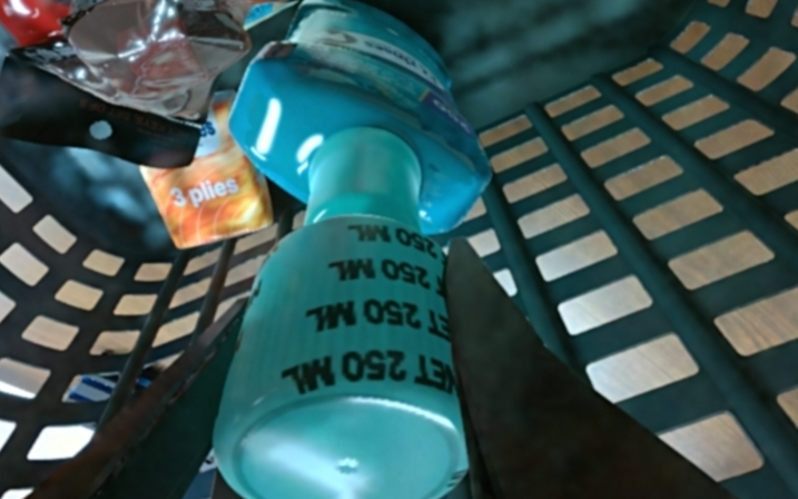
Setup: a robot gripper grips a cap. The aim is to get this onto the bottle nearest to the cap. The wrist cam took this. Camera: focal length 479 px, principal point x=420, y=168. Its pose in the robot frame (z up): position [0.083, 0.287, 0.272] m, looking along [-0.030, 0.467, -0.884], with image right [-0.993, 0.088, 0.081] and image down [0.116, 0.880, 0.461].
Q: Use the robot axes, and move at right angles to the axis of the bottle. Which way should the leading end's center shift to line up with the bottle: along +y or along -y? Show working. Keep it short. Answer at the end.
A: Move right ≈ 0.2 mm, along [-0.98, 0.18, 0.00]
Move farther from the camera ≈ 2.6 mm, along [0.18, 0.98, 0.00]
y: 0.2 × 0.18 + 2.6 × 0.98 = 2.6 mm
So: +y
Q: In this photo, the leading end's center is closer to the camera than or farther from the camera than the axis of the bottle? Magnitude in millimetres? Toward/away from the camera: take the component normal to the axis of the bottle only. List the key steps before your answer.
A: Leading end at x=359, y=291, bottle at x=362, y=249
Gap along the axis ≈ 15.1 mm
Pushed straight on, it lands at x=361, y=238
Its miss has a component of 10.9 px closer to the camera
Scale that way ≈ 4.15 px/mm
Offset = 10.9 / 4.15 = 2.6 mm
So: 2.6 mm closer
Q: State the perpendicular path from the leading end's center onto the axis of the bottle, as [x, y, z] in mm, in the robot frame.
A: [0.2, 2.6, 0.0]
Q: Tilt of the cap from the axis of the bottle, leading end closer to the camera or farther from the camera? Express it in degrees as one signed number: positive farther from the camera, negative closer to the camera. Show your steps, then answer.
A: If it were straight, the cap would be seen about 42° from end-on
It's seen about 44° from end-on
Its rear end leans 44 - 42 = 2° farther from the camera, so its leading end points closer to the camera
So: -2
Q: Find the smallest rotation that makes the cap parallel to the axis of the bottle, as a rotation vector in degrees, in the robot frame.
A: [2, -1, 0]
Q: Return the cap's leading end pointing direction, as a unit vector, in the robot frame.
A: [-0.02, -0.04, -1.00]
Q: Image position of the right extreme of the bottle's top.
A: x=422, y=250
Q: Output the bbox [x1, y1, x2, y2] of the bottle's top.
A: [300, 196, 422, 295]
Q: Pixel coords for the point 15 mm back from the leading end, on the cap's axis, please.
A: x=354, y=367
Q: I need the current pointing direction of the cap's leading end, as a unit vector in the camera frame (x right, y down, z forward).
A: [-0.06, -0.49, 0.87]
